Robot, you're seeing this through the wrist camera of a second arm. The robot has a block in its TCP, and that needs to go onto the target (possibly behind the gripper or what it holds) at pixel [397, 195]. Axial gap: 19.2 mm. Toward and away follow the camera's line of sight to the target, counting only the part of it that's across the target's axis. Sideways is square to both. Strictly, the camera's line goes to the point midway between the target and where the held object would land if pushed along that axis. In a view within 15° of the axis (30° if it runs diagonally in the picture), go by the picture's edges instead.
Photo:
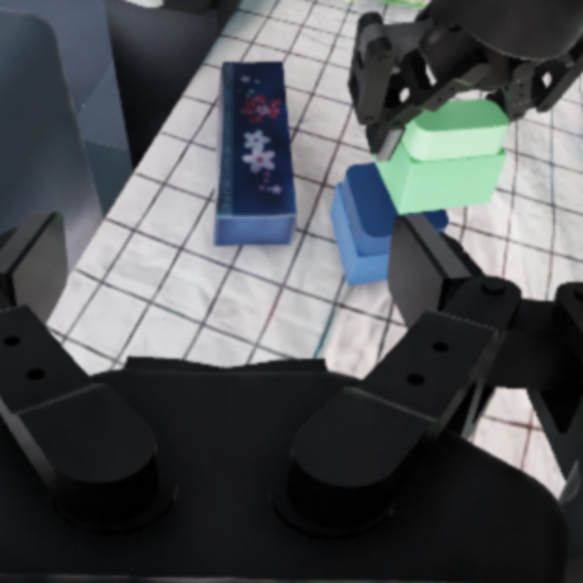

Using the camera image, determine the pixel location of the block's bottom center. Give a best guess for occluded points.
(428, 175)

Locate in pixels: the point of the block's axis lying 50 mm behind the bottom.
(445, 109)

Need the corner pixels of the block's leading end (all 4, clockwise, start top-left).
(368, 148), (452, 141), (490, 203), (398, 214)

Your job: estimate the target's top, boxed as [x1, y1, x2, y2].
[342, 156, 453, 240]

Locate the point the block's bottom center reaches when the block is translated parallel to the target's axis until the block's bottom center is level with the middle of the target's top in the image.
(420, 193)

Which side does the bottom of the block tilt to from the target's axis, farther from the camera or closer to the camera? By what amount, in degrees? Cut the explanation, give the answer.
closer, 10°

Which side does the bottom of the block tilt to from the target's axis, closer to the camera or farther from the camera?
closer

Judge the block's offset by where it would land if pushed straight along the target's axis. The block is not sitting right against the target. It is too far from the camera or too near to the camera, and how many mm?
Too far from the camera, by 8.7 mm.

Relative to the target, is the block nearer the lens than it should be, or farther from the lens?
Farther

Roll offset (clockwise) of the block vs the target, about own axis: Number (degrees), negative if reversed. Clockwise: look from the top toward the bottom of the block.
0

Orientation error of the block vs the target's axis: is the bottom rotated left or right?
right
